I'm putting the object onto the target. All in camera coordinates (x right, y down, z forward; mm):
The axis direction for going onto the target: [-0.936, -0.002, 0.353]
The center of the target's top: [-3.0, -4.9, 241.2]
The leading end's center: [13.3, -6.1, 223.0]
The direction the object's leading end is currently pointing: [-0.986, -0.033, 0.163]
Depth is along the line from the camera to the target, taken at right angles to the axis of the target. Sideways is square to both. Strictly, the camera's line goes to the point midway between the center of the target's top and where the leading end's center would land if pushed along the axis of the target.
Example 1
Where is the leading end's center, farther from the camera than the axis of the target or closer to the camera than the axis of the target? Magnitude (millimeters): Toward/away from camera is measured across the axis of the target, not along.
11 mm closer
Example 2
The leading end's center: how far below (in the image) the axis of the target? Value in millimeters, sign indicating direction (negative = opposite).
-2
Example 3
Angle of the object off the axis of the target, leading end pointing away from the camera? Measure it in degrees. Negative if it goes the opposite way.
-11
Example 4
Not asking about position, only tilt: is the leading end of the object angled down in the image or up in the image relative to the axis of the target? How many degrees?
2 degrees up
